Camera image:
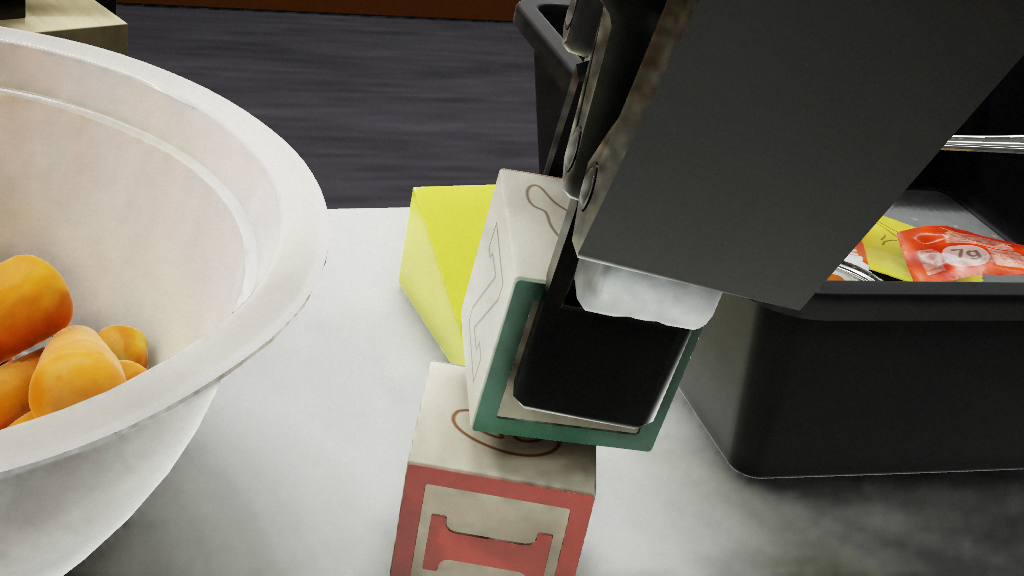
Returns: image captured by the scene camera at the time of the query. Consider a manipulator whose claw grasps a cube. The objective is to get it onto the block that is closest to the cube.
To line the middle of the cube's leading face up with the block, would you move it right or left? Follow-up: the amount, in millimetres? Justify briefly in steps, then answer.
Bottom at [551, 378], block at [508, 423]
Gap along the axis ≈ 6.1 mm
Pushed straight on, it lands at [544, 408]
Its miss has a component of 32.6 px right
Scale that way ≈ 6.01 px/mm
Offset = 32.6 / 6.01 = 5.4 mm
Answer: Left, 5.4 mm

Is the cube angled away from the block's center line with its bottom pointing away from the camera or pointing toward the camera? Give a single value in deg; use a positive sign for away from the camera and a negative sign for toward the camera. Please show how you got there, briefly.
If it were straight, the cube would be seen about 58° from end-on
It's seen about 52° from end-on
Its tail end leans 58 - 52 = 6° toward the camera, so its bottom points away from the camera
Answer: 6

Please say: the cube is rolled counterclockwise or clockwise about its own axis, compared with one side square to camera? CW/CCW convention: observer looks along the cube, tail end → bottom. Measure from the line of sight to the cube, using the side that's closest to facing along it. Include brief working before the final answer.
Across its bottom, its midline runs from [464, 367] to [635, 389]
Square to the camera, that would run from [467, 349] to [636, 407]
So it's rolled about 18° counterclockwise
Answer: Counterclockwise

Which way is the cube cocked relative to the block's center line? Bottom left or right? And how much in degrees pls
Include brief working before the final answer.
Bottom at [551, 378]
10 mm back along its center line: [567, 332]
If it were straight, that would be at [562, 327]
The difference has a component of 5.3 px right
At about 6.18 px/mm, that's 5.3 / 6.18 = 0.9 mm
Its tail end leans asin(0.9 / 10) = 5° that way, so its bottom points left
Answer: Left, 5°

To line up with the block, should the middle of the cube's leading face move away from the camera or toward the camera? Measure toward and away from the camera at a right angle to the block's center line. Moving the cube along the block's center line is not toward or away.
Toward

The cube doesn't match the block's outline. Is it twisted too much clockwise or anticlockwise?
anticlockwise

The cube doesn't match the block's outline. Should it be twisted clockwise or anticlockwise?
clockwise

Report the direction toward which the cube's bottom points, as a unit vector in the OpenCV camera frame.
[-0.24, 0.79, 0.56]

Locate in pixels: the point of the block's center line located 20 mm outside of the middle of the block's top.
[529, 319]

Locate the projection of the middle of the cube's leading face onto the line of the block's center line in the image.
[514, 392]

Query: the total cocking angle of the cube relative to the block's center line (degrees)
8°
